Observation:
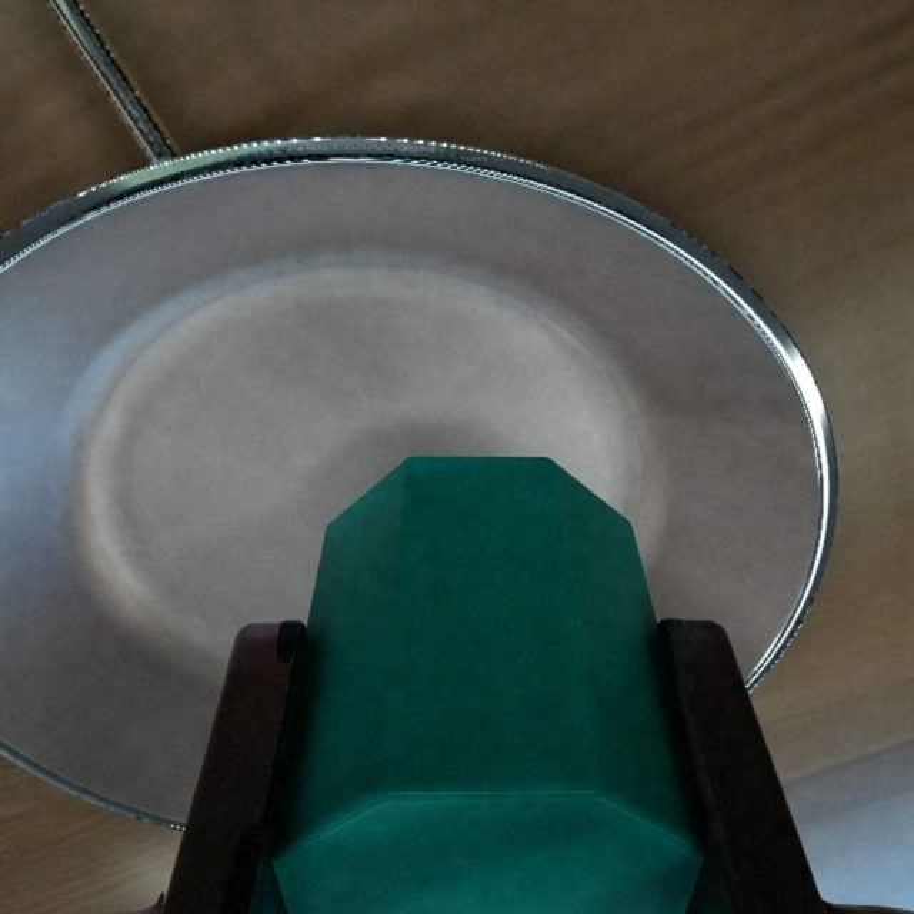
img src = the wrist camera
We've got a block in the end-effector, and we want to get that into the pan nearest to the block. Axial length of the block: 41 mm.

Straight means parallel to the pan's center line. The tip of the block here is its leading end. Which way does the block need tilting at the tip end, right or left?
Left
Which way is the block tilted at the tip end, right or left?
Right
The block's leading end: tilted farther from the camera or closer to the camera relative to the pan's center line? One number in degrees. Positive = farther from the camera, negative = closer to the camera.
-1
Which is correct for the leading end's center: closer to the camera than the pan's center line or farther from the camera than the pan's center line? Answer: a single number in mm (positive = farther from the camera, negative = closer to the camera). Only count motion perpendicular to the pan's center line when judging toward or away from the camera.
-16.4
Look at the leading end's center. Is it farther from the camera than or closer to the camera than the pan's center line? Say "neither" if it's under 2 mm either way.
closer
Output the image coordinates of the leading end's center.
[478, 563]
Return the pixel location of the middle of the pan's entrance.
[377, 619]
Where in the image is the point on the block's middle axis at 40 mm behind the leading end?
[488, 890]
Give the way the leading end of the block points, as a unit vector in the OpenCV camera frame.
[0.00, -0.62, 0.79]
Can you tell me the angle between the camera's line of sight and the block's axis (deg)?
46 deg
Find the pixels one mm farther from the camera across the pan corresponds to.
4.6
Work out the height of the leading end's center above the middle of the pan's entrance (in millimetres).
6.6 mm
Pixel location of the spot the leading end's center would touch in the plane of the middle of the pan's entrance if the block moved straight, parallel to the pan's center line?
[472, 529]
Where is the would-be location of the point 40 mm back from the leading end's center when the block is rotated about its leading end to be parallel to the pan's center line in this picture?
[527, 883]
